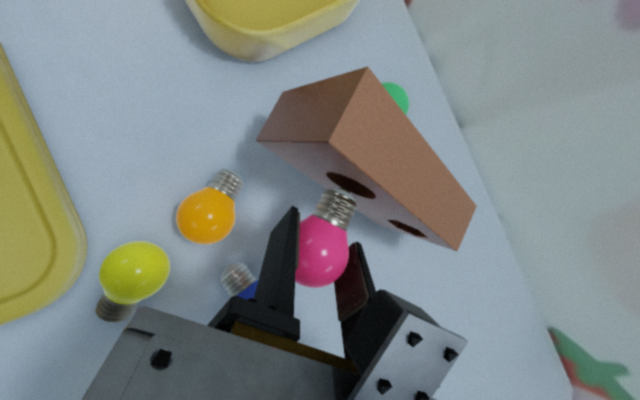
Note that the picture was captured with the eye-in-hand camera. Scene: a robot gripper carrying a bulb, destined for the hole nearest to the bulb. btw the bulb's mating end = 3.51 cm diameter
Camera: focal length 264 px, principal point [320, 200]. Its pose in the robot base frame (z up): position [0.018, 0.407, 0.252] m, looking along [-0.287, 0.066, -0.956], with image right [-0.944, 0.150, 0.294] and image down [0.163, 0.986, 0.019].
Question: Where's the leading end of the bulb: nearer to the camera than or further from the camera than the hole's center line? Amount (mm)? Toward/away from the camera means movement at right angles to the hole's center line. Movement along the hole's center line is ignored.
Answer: Unclear from this view: somewhere between 11.0 mm nearer and 3.0 mm further. A closer look or another angle would help.
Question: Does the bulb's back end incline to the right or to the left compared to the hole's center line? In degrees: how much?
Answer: 1 deg right
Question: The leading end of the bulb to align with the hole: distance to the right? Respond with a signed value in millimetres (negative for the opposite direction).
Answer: 2.1
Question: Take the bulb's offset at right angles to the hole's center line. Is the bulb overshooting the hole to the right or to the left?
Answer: left
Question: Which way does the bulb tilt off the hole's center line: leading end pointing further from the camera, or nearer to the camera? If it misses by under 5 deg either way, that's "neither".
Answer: neither
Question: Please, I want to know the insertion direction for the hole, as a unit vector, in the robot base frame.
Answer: [-0.61, -0.80, 0.00]
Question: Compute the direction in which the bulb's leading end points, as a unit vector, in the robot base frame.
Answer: [-0.59, -0.81, 0.01]
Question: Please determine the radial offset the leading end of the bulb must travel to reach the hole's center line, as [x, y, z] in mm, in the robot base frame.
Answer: [-2.5, 1.9, -2.2]
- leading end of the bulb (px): [345, 189]
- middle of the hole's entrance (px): [350, 185]
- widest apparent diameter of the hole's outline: 55 px
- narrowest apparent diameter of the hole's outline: 12 px
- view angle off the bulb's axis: 79 deg
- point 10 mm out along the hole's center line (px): [343, 199]
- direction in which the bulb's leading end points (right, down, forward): [0.44, -0.89, 0.11]
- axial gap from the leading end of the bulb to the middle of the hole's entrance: 4.2 mm
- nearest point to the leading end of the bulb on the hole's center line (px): [347, 191]
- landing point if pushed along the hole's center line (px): [348, 183]
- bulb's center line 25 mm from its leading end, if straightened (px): [328, 222]
